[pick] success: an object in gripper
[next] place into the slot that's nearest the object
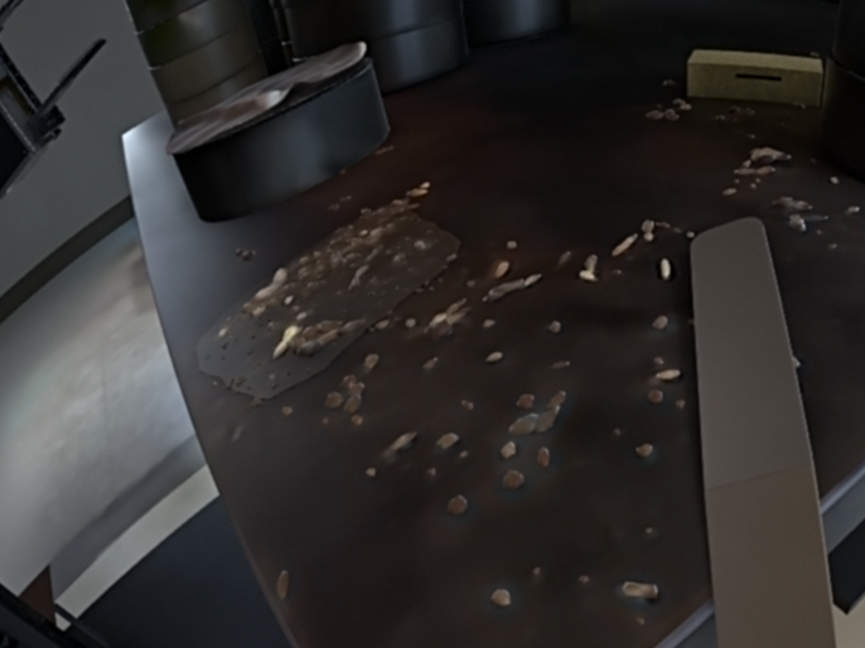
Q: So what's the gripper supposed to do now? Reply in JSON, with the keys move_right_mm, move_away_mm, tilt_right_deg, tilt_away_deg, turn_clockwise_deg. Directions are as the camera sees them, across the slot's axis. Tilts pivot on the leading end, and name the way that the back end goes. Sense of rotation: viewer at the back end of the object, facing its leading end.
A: {"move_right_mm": 2.9, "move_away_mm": 2.0, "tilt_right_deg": -10, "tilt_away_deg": -4, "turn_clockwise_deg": 23}
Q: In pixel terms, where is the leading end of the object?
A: (724, 225)
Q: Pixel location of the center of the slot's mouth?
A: (758, 77)
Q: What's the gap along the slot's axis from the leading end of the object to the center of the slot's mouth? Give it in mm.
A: Unclear from this far: about 206 to 253 mm. A closer look would settle it.
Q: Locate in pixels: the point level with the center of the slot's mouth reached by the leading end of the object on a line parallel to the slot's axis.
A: (754, 73)
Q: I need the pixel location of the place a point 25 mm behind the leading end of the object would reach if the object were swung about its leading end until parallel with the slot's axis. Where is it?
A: (718, 259)
